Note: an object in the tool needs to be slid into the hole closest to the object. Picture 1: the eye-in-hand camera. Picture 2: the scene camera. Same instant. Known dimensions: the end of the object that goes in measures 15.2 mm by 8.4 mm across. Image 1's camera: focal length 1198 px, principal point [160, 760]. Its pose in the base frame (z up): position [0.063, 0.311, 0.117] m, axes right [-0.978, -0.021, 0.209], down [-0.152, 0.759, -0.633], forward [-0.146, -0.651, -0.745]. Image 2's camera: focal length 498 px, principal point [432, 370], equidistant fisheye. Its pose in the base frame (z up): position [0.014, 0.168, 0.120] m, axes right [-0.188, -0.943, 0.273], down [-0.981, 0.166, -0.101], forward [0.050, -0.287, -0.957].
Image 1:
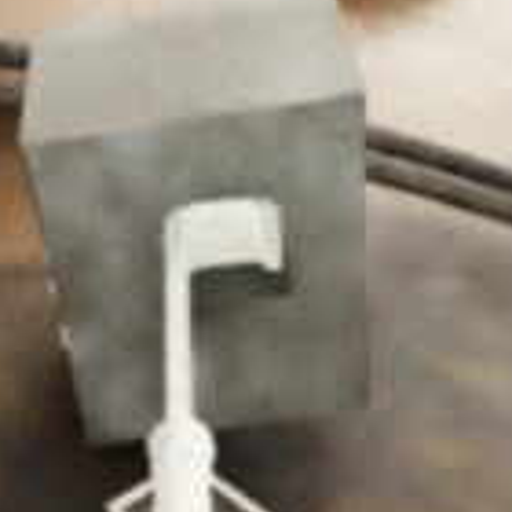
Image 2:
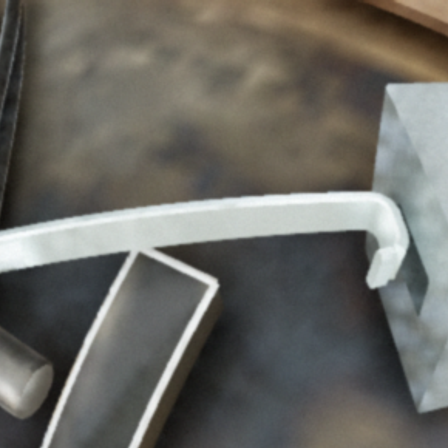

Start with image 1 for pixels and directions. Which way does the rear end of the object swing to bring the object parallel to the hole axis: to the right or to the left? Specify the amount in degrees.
0 degrees
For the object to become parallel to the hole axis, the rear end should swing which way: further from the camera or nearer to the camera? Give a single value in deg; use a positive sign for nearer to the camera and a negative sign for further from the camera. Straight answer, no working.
-8
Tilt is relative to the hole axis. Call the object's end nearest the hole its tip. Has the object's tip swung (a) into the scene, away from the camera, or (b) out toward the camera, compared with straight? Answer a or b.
a
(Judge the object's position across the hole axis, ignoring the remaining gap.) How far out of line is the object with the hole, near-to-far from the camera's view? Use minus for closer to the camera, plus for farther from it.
-6.5 mm
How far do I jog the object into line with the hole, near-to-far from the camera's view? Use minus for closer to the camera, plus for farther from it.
+6.5 mm
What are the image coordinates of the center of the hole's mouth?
[227, 264]
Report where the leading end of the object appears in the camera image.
[222, 230]
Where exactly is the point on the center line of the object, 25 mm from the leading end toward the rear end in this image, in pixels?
[229, 297]
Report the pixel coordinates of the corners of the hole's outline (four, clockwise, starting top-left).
[157, 234], [289, 214], [294, 294], [169, 312]
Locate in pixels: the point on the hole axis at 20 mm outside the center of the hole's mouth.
[235, 339]
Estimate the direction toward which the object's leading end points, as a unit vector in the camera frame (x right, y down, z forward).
[0.00, -0.66, 0.75]
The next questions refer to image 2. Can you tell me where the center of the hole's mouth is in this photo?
[408, 259]
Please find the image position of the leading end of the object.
[398, 237]
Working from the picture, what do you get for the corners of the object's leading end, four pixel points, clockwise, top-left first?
[395, 195], [415, 249], [401, 280], [383, 227]
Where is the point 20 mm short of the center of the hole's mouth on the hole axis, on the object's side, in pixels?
[300, 277]
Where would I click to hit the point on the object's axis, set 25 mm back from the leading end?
[251, 247]
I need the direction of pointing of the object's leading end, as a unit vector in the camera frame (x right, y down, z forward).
[0.90, -0.14, 0.41]
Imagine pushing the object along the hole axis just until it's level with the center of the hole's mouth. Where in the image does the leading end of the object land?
[413, 235]
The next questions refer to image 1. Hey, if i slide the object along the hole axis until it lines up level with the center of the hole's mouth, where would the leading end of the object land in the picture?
[221, 221]
